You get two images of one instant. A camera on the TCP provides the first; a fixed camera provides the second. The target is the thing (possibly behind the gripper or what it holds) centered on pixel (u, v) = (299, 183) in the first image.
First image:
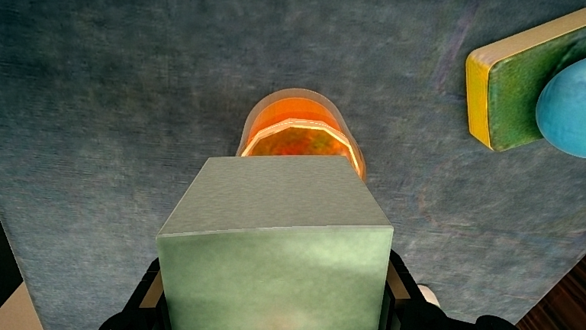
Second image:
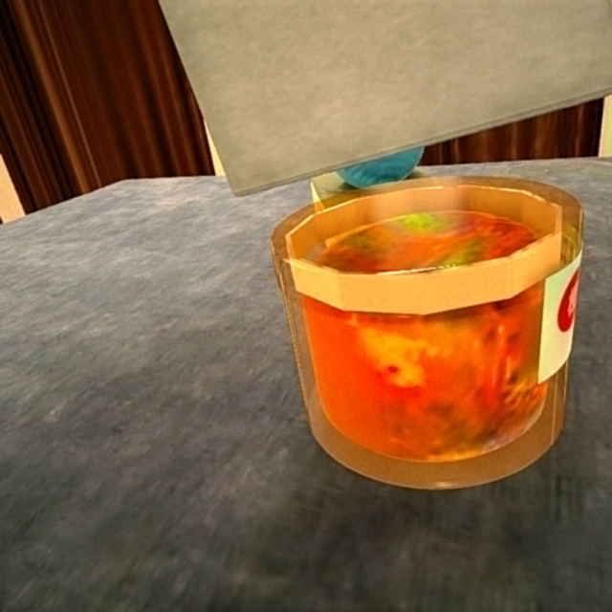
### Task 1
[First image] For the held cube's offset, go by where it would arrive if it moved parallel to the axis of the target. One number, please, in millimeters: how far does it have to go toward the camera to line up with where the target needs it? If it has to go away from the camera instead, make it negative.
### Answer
+3 mm
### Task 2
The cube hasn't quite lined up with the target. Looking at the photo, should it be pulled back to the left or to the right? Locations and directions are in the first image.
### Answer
It should be pulled back to the right.
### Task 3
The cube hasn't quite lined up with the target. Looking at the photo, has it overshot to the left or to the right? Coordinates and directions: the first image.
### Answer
It has overshot to the left.
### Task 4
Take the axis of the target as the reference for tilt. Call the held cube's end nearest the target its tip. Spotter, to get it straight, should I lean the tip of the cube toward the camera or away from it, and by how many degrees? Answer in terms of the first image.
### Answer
Toward the camera, 9°
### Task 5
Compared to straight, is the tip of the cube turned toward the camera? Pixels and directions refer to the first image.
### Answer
No
